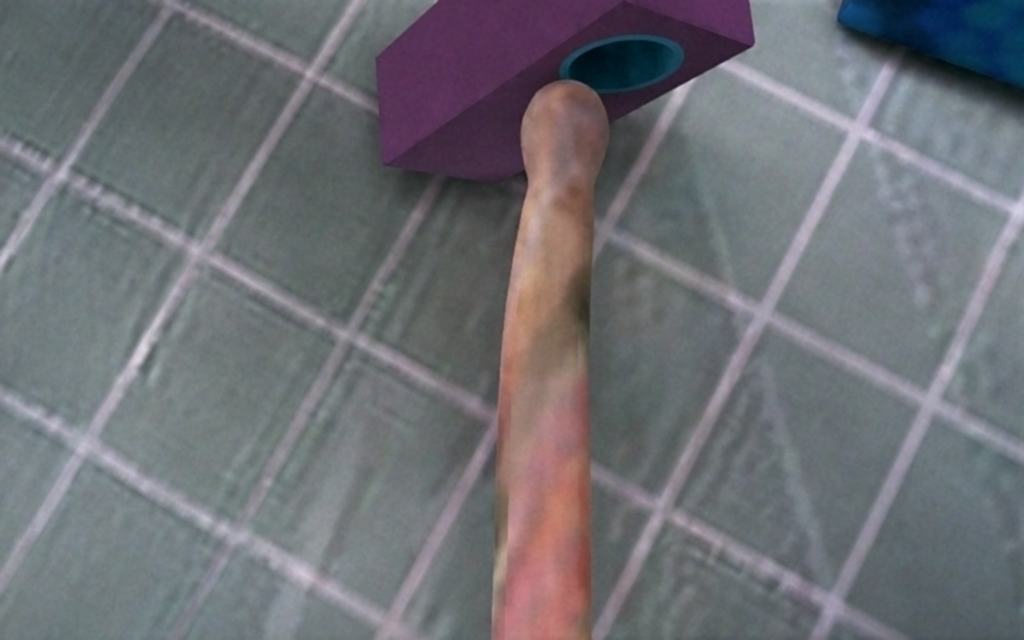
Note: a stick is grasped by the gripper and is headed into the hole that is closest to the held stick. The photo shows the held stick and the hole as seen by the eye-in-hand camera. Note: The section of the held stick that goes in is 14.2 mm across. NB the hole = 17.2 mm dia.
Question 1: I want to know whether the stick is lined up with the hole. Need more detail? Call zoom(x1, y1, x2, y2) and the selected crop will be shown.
zoom(320, 0, 720, 400)
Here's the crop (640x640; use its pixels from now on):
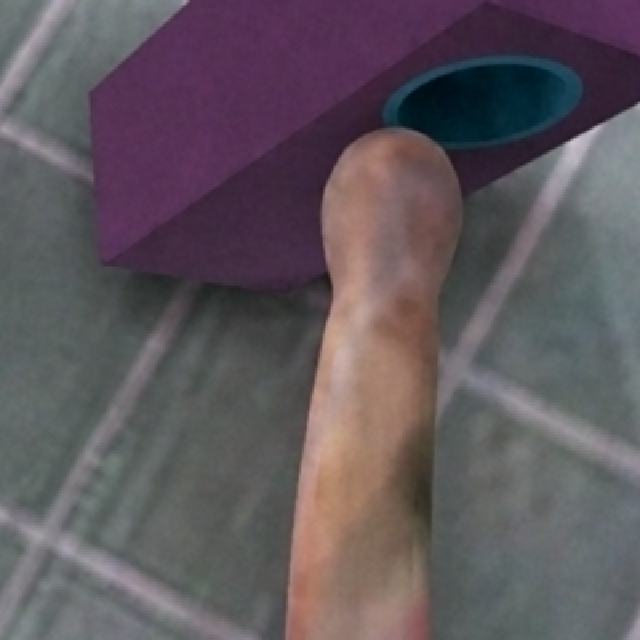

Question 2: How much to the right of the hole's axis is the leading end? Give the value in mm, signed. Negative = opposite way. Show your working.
Leading end at (394, 134), hole at (482, 105)
Gap along the axis ≈ 2.1 mm
Pushed straight in, it lands at (392, 115)
Its miss has a component of 89.8 px to the left
Scale that way ≈ 9.89 px/mm
Offset = 89.8 / 9.89 = 9.1 mm
So: -9.1

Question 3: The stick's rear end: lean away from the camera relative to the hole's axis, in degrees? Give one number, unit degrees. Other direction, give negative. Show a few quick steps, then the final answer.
If it were straight, the stick would be seen about 65° from end-on
It's seen about 63° from end-on
Its rear end leans 65 - 63 = 2° nearer to the camera, so its leading end points further from the camera
So: -2
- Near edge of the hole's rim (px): (480, 64)
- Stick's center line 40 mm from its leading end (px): (387, 520)
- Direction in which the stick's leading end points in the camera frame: [0.03, -0.98, 0.19]
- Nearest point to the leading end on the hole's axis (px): (484, 125)
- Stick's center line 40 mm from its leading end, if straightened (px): (434, 520)
